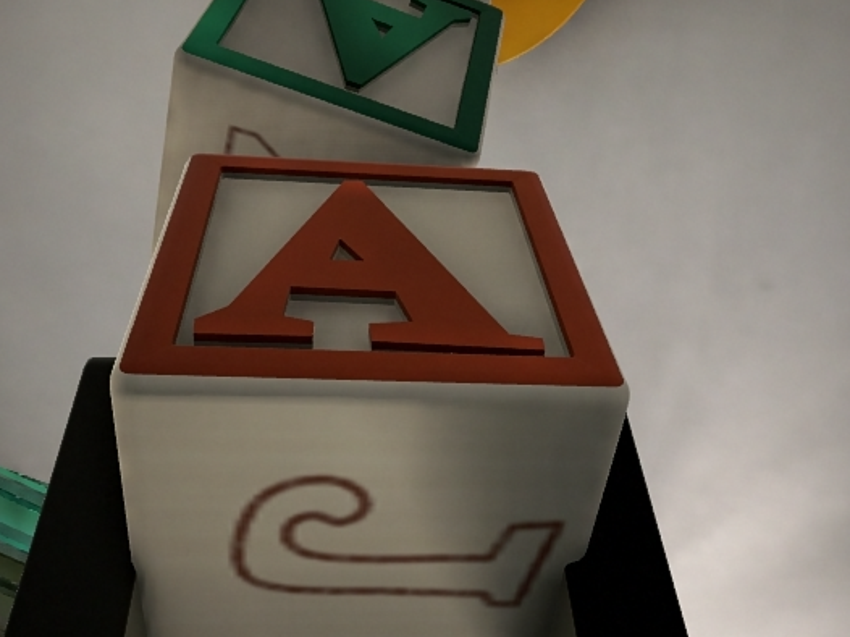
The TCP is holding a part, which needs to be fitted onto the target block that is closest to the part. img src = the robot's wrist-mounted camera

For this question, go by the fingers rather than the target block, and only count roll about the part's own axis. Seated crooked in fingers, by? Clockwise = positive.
+2°

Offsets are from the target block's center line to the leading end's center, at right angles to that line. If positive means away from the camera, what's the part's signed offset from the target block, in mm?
-2.9 mm

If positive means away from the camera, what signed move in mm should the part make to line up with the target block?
+2.9 mm

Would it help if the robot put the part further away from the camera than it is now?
Yes

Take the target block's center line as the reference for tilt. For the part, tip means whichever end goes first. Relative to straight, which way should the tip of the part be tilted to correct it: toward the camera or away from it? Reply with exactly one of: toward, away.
toward

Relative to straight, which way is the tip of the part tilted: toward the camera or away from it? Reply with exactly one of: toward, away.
away

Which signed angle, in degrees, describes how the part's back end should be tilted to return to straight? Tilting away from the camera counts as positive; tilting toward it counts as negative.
+15°

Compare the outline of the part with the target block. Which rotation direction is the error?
Counterclockwise

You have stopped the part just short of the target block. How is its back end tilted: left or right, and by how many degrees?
Right, 9°

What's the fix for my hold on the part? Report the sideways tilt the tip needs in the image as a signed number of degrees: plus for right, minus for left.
9°

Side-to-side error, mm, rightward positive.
8.4 mm
